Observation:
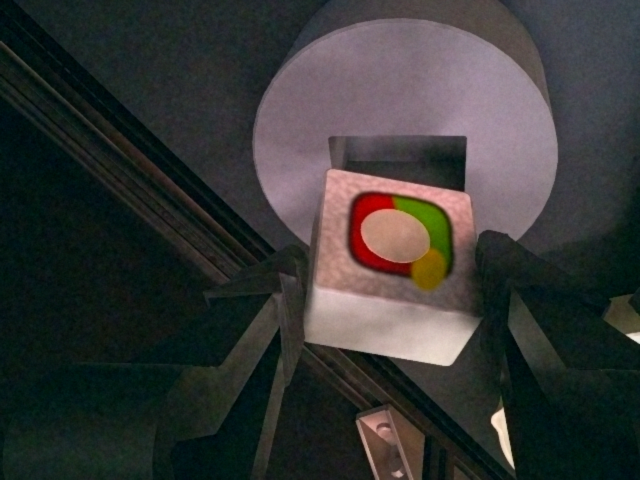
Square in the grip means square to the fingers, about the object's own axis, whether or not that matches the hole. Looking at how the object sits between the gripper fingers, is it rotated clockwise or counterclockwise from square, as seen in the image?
Clockwise
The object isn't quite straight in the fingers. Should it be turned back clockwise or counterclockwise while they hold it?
It should be turned back counterclockwise, 14 degrees.
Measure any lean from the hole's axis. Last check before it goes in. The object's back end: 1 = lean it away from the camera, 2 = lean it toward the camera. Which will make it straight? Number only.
2
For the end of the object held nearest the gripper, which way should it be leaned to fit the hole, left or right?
left
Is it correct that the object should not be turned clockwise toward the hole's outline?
Yes
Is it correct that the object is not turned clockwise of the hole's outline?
No
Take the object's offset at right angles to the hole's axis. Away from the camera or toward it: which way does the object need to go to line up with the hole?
away
